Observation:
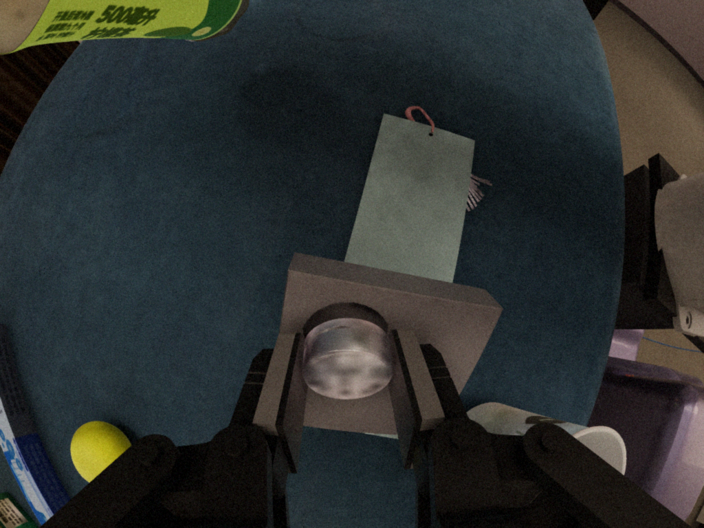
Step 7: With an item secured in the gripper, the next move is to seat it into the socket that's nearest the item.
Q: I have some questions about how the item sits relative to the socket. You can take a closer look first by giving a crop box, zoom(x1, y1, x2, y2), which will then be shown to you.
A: zoom(240, 240, 400, 400)
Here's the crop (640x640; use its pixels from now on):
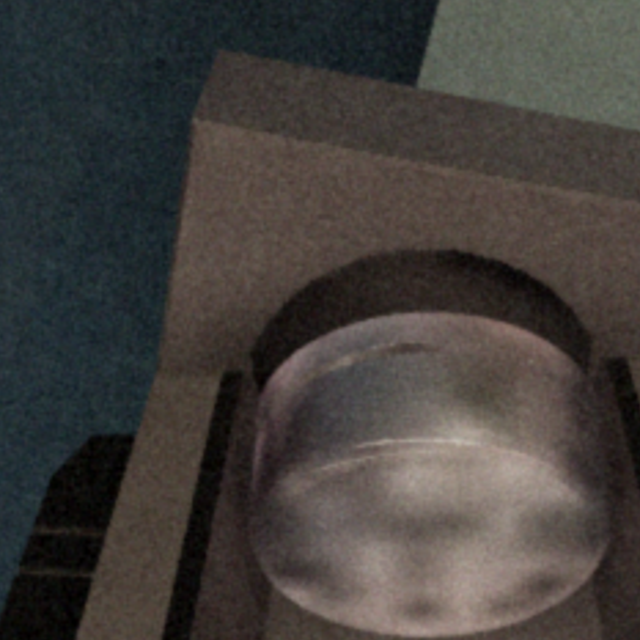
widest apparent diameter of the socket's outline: 361 px
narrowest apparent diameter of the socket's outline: 290 px
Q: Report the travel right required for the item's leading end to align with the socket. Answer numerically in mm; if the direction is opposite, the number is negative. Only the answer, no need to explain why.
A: -0.2
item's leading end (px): x=427, y=431
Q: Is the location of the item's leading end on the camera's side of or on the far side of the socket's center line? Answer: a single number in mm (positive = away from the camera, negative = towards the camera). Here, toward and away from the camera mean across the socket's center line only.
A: -0.5
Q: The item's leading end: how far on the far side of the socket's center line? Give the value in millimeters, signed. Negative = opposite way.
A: -0.5
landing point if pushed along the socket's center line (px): x=426, y=402
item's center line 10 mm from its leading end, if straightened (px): x=431, y=511
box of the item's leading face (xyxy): [255, 310, 599, 528]
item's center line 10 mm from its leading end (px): x=430, y=531
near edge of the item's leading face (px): x=420, y=310
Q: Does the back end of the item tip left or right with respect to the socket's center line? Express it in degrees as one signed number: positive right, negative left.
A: -1.1
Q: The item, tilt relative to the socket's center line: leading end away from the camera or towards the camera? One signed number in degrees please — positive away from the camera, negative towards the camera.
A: -13.5
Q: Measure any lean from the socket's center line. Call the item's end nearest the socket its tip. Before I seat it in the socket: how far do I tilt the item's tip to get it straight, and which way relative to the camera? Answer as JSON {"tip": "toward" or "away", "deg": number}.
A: {"tip": "away", "deg": 13.5}
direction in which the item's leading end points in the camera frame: [-0.03, -0.57, 0.82]
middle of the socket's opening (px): x=423, y=407
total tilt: 13.5°
